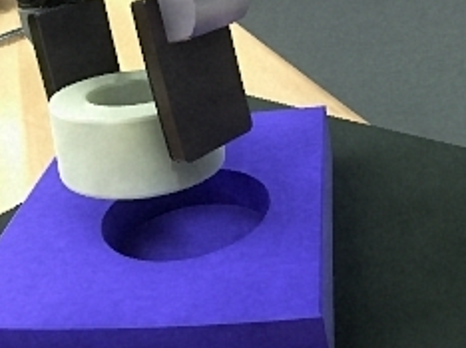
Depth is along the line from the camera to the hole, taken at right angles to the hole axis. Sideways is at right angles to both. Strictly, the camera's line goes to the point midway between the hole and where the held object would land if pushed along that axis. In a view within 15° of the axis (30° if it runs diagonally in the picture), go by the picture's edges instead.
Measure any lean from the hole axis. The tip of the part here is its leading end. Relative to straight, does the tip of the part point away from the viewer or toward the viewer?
toward

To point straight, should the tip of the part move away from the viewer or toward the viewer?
away

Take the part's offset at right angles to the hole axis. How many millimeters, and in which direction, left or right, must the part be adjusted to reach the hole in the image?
7.9 mm, right

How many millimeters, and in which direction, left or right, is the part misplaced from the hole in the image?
7.9 mm, left

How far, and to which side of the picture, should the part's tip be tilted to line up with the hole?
5° to the right
